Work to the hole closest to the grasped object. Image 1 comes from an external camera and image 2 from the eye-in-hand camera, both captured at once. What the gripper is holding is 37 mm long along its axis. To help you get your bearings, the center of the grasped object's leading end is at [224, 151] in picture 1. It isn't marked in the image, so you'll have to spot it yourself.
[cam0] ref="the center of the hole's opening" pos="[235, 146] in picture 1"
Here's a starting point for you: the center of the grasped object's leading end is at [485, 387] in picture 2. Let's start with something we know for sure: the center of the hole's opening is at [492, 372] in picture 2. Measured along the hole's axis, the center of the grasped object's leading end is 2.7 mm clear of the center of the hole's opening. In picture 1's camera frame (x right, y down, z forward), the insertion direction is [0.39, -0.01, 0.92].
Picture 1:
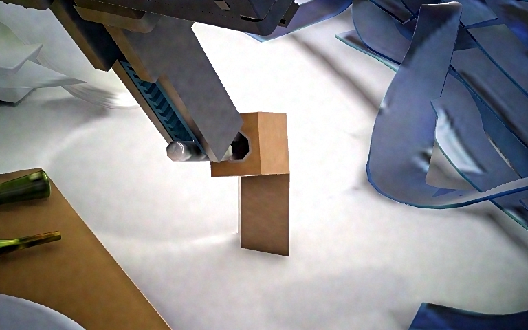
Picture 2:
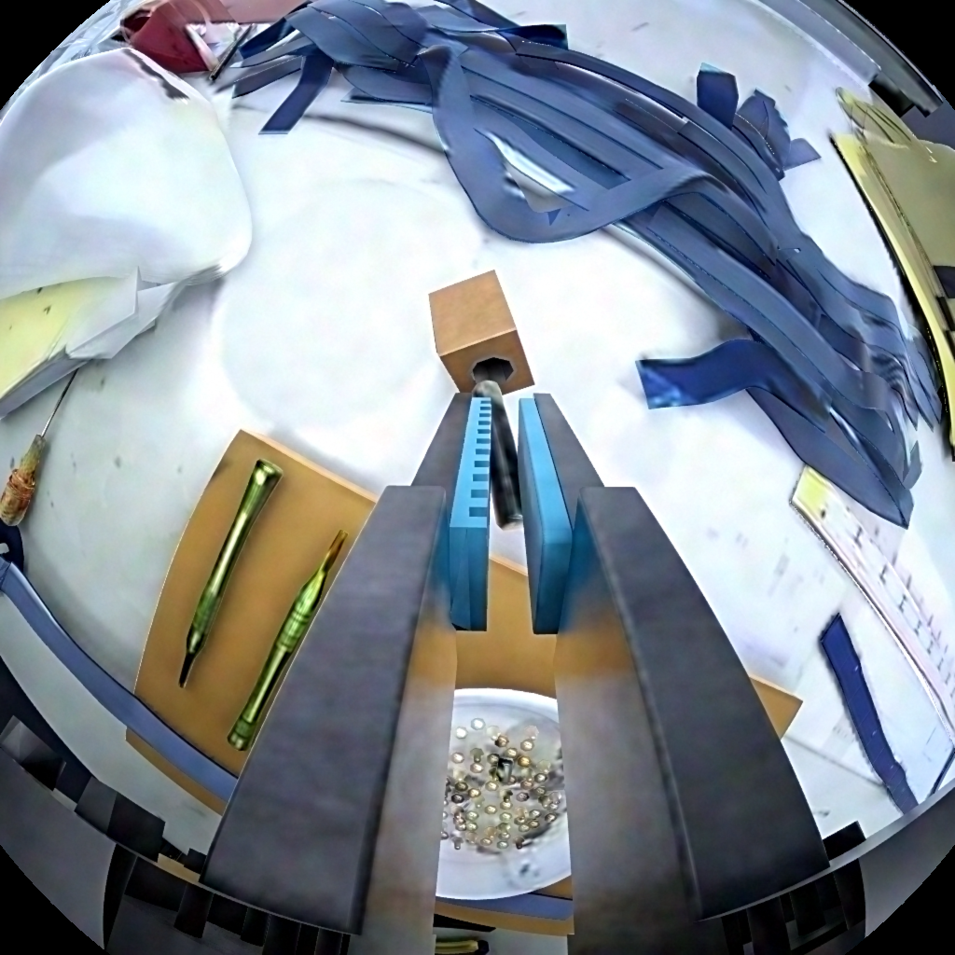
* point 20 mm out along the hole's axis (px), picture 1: [210, 146]
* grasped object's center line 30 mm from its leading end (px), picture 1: [185, 151]
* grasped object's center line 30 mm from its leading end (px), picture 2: [508, 494]
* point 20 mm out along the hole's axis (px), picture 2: [509, 436]
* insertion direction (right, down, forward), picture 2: [-0.17, -0.86, 0.48]
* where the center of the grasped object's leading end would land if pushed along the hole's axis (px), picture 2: [483, 379]
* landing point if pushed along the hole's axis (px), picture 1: [228, 151]
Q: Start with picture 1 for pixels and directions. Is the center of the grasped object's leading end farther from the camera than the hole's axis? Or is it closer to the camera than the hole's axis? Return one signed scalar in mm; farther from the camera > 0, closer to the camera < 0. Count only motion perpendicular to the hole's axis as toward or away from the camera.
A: 3
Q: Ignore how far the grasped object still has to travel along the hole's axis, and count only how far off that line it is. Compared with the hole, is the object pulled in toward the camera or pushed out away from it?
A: Pushed out
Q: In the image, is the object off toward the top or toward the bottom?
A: Bottom
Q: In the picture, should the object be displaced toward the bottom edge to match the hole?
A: No
